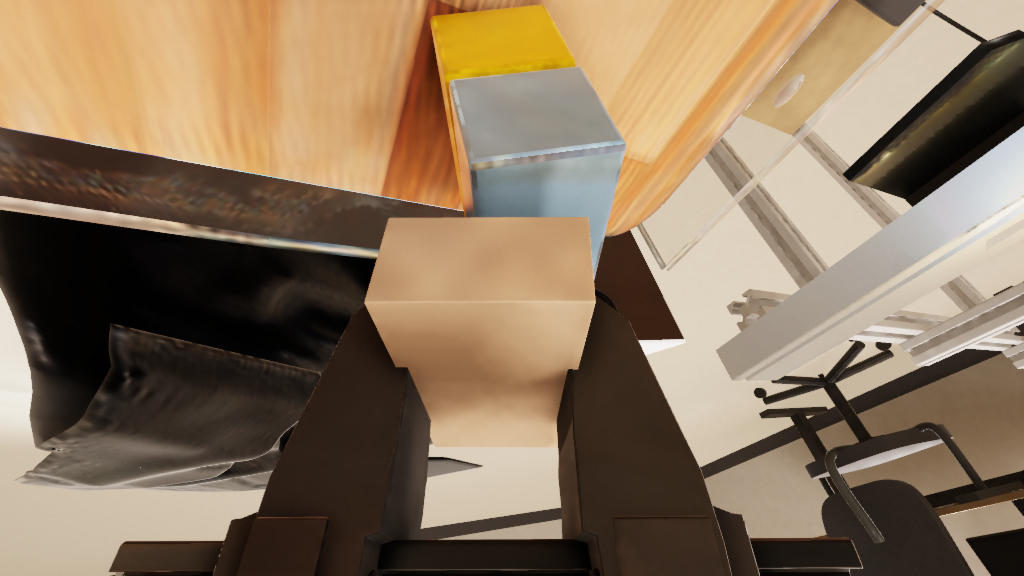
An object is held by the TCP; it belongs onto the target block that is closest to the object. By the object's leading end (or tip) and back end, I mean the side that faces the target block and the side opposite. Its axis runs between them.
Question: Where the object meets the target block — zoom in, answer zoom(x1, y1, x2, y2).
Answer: zoom(160, 20, 710, 570)
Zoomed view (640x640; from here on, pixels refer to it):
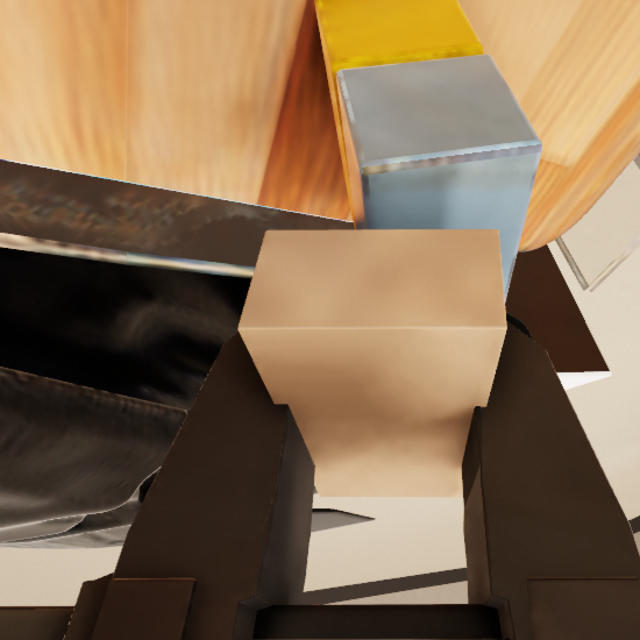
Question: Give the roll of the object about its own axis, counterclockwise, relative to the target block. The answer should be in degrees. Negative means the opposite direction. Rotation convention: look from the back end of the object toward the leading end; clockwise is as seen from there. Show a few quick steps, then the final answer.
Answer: Across its leading end, its midline runs from (305, 354) to (475, 354)
Matched to the target block, that would run from (305, 354) to (475, 354)
So it's rolled about 0°
Final answer: 0
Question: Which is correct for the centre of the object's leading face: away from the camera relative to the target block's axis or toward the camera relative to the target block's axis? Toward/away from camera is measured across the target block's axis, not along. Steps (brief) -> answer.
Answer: Leading end at (390, 354), target block at (445, 283)
Gap along the axis ≈ 15.2 mm
Pushed straight on, it lands at (376, 286)
Its miss has a component of 14.7 px toward the camera
Scale that way ≈ 3.21 px/mm
Offset = 14.7 / 3.21 = 4.6 mm
Final answer: toward
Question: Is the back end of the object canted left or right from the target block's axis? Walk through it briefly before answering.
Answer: Leading end at (390, 354)
10 mm back along its center line: (388, 408)
If it were straight, that would be at (401, 407)
The difference has a component of 12.5 px left
At about 6.24 px/mm, that's 12.5 / 6.24 = 2.0 mm
Its back end leans asin(2.0 / 10) = 12° that way, so its leading end points right
Final answer: left
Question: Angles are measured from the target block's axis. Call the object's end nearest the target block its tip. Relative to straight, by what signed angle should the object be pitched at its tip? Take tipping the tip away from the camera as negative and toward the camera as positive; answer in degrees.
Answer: +2°
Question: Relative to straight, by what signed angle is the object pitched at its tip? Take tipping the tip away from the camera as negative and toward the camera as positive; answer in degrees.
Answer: -2°
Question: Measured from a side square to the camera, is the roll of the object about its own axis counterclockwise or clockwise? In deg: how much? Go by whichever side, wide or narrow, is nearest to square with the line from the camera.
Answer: 3° counterclockwise
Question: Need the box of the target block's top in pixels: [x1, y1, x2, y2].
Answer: [357, 141, 548, 372]
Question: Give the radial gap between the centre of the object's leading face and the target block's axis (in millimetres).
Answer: 13.7
